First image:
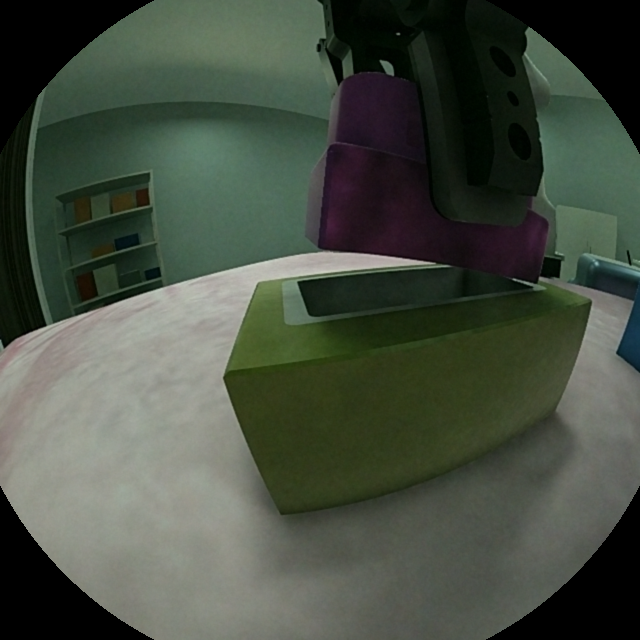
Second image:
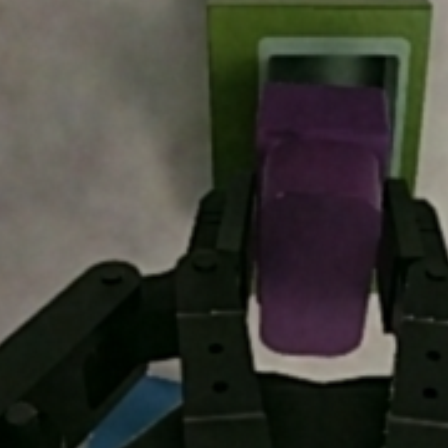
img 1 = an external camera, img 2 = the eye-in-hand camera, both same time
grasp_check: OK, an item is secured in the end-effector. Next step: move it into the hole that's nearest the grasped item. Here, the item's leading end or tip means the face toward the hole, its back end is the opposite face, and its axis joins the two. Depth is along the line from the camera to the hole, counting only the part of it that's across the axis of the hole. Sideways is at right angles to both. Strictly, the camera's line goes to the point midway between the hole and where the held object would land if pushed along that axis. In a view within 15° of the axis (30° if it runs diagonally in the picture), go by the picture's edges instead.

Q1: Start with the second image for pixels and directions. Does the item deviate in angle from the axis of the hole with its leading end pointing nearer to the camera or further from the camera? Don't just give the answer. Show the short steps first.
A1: Leading end at (317, 181)
30 mm back along its center line: (315, 262)
If it were straight, that would be at (324, 246)
The difference has a component of 16.1 px further from the camera
At about 3.36 px/mm, that's 16.1 / 3.36 = 4.8 mm
Its back end leans asin(4.8 / 30) = 9° that way, so its leading end points nearer to the camera
Answer: nearer
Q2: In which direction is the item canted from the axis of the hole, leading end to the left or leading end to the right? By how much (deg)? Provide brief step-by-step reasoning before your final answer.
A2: Leading end at (317, 181)
30 mm back along its center line: (315, 262)
If it were straight, that would be at (324, 246)
The difference has a component of 11.0 px to the left
At about 4.21 px/mm, that's 11.0 / 4.21 = 2.6 mm
Its back end leans asin(2.6 / 30) = 5° that way, so its leading end points to the right
Answer: 5° right
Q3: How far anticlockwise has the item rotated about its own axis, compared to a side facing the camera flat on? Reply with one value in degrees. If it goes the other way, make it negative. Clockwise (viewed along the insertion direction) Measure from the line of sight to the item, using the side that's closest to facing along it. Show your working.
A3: Across its leading end, its midline runs from (259, 179) to (374, 184)
Square to the camera, that would run from (259, 181) to (374, 182)
So it's rolled about 3° clockwise
Answer: -3
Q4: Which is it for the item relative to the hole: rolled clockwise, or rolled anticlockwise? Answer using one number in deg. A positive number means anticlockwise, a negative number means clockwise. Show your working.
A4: Across its leading end, its midline runs from (259, 179) to (374, 184)
Matched to the hole, that would run from (259, 179) to (374, 183)
So it's rolled about 1° clockwise
Answer: -1
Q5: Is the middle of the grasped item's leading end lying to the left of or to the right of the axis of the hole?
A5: left
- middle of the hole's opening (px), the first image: (420, 281)
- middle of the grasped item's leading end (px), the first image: (429, 255)
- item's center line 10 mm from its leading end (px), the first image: (435, 218)
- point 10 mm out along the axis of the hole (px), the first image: (420, 245)
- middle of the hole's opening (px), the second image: (329, 165)
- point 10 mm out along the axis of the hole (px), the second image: (332, 184)
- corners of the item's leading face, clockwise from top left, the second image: (260, 81), (386, 87), (363, 263), (259, 259)
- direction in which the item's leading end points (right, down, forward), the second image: [0.05, -0.56, 0.82]
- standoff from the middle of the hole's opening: 7.7 mm
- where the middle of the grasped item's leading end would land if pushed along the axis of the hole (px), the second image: (315, 167)
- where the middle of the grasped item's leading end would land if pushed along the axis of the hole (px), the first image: (429, 284)
